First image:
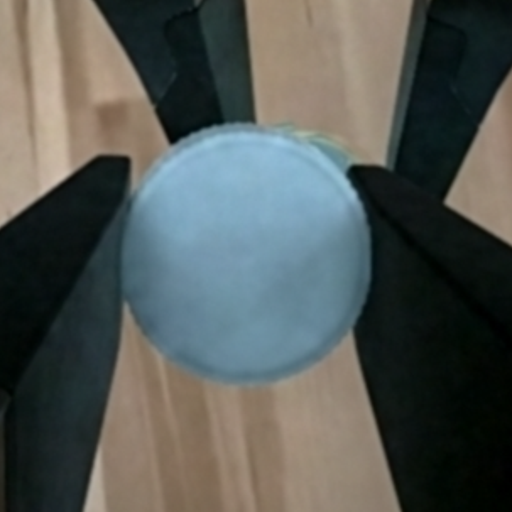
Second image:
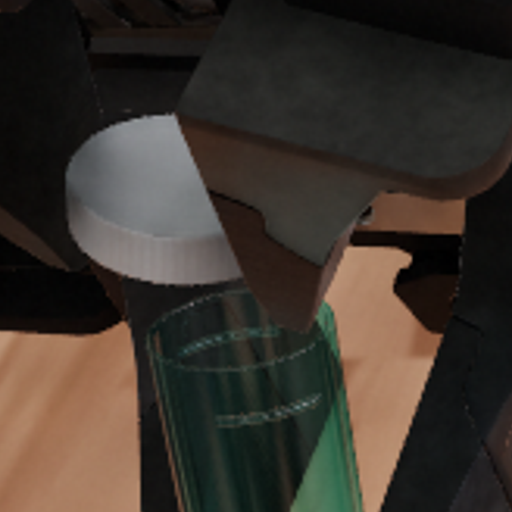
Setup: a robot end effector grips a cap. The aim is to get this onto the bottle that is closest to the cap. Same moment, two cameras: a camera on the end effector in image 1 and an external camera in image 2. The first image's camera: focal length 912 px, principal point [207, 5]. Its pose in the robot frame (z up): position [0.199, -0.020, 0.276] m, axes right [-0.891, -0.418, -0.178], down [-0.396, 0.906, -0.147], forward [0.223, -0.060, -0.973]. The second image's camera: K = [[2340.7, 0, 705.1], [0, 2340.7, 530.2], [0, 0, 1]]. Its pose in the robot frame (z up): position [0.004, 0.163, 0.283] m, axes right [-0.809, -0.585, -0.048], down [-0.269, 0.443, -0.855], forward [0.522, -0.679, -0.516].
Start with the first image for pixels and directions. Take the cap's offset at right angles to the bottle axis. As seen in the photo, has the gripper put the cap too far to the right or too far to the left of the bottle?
It has put it too far to the left.

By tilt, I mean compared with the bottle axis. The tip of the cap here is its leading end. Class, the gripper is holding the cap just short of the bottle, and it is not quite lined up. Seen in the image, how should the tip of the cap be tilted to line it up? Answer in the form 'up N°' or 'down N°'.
down 8°

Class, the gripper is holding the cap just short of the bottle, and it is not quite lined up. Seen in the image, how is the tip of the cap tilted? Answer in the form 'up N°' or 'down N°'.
up 8°

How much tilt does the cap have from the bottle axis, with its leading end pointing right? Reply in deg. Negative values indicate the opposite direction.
-12

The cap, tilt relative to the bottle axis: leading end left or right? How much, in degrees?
12 degrees left

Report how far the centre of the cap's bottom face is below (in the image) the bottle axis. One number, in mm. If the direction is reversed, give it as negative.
1.0
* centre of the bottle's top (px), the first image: [293, 223]
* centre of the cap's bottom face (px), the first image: [242, 243]
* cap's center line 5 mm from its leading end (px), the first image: [245, 255]
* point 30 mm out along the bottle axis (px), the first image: [265, 251]
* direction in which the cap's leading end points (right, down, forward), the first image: [-0.03, 0.01, 1.00]
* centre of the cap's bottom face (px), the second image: [183, 220]
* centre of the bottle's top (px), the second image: [239, 326]
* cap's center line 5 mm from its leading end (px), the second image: [182, 184]
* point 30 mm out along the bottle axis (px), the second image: [200, 89]
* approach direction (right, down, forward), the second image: [0.05, 0.86, 0.52]
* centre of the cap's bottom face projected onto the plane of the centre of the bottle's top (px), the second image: [202, 328]
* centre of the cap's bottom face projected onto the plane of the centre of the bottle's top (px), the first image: [258, 230]
